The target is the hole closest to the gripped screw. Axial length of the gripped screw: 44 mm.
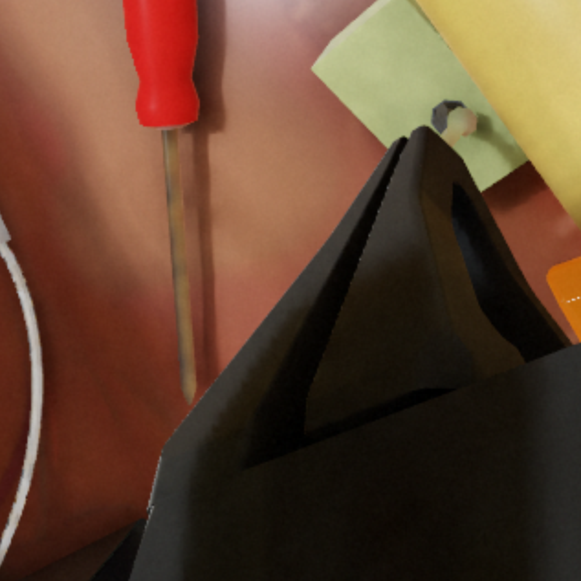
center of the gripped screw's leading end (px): (463, 120)
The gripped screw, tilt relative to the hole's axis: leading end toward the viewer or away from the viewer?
away
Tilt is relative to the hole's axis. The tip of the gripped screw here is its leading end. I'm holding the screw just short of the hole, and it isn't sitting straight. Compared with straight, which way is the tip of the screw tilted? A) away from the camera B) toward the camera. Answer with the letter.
A
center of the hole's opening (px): (451, 118)
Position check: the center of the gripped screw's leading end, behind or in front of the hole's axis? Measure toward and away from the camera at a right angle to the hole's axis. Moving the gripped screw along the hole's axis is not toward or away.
in front
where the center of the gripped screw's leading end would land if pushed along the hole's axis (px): (464, 114)
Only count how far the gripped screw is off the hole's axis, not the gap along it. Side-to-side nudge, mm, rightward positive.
-3 mm
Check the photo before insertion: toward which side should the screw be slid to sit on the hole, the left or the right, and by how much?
The left, 3 mm
